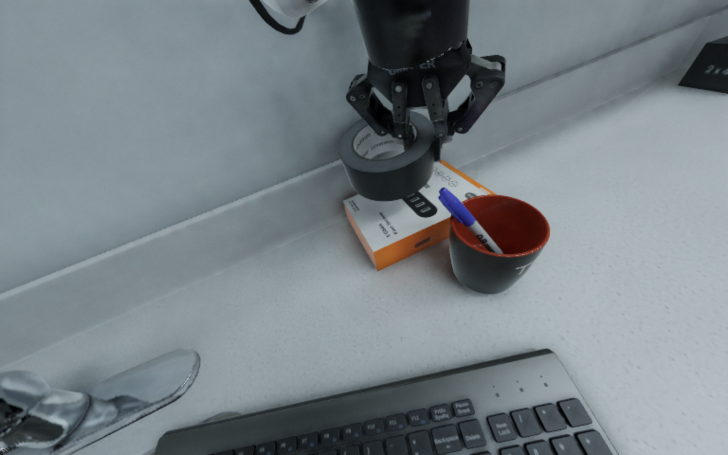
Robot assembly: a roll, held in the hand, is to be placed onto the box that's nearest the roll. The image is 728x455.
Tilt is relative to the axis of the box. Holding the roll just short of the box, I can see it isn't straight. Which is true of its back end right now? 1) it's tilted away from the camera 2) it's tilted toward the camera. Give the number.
2
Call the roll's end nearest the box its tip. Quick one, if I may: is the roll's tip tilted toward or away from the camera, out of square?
Away
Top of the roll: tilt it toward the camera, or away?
Away
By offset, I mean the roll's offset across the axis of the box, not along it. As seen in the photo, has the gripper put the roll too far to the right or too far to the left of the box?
It has put it too far to the left.
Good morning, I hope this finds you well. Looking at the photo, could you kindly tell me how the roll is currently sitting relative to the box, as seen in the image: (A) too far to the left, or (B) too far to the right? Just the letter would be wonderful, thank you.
A
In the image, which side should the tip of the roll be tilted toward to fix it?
Left
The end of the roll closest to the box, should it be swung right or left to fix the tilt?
It should be swung left.
